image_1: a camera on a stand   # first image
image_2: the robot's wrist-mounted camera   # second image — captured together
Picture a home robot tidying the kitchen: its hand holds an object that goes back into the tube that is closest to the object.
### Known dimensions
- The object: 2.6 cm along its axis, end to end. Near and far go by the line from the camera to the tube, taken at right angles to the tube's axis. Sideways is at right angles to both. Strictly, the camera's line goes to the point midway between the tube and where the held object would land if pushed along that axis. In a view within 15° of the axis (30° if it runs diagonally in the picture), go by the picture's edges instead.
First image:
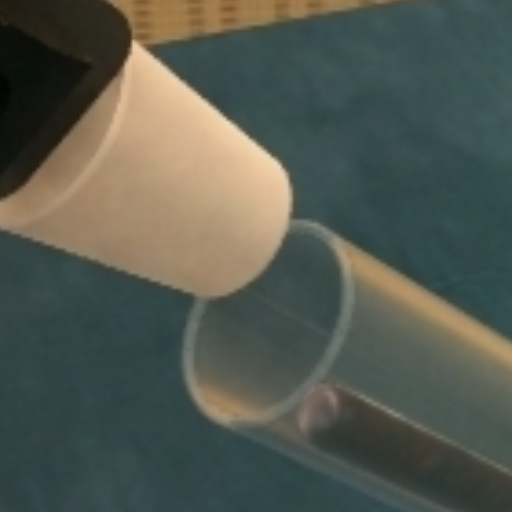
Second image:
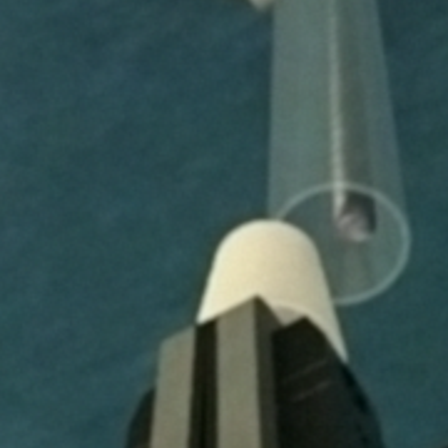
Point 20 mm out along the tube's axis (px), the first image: (112, 238)
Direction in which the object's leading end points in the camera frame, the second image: [0.04, -0.64, 0.76]
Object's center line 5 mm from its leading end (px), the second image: (267, 282)
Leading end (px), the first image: (235, 227)
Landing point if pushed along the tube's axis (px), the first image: (246, 234)
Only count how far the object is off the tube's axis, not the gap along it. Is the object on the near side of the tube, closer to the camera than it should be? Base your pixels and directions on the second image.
No
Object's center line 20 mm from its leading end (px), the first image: (85, 142)
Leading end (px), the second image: (267, 263)
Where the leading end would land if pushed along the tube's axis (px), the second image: (267, 257)
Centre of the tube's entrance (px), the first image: (263, 320)
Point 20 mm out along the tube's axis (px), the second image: (342, 325)
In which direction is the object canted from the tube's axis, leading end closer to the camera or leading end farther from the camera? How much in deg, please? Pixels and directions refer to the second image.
0 degrees
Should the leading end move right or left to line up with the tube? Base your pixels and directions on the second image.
Right
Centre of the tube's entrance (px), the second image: (338, 247)
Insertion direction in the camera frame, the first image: [0.53, 0.39, 0.76]
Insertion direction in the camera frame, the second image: [0.06, -0.64, 0.77]
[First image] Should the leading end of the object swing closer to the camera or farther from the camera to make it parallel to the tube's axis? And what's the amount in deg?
0 degrees
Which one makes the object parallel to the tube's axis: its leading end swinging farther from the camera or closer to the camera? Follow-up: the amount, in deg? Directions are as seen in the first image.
0 degrees
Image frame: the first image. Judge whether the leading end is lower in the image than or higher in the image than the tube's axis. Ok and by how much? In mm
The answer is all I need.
Higher, 6 mm
